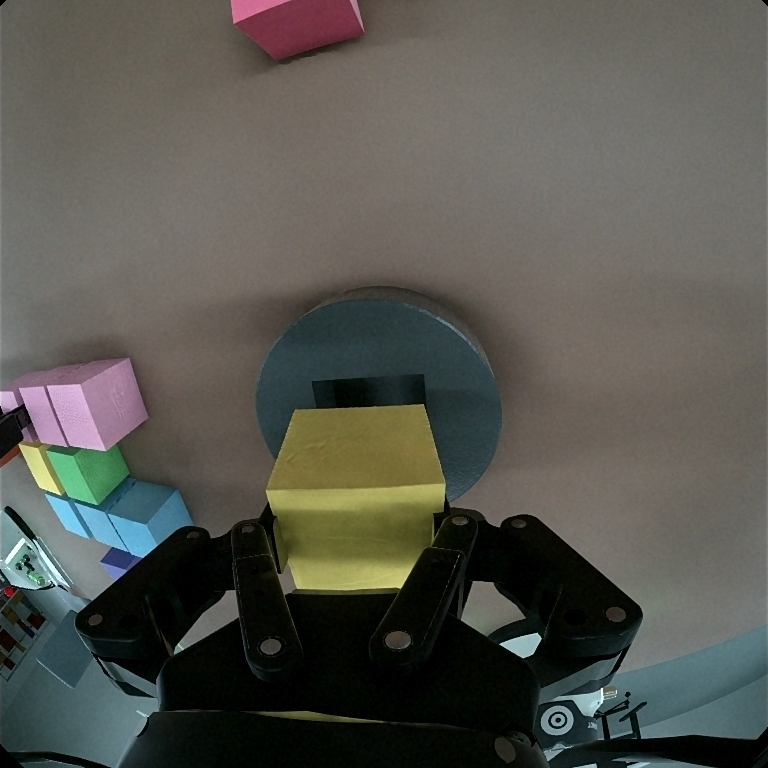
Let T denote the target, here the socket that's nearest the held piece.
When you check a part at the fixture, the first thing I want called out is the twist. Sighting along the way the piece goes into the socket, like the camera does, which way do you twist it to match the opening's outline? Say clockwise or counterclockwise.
counterclockwise
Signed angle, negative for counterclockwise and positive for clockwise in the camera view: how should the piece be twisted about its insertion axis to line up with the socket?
-5°
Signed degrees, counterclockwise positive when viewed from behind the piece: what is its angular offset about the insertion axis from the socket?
-5
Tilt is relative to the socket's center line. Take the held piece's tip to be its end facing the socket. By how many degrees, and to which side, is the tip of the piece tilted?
9° to the left
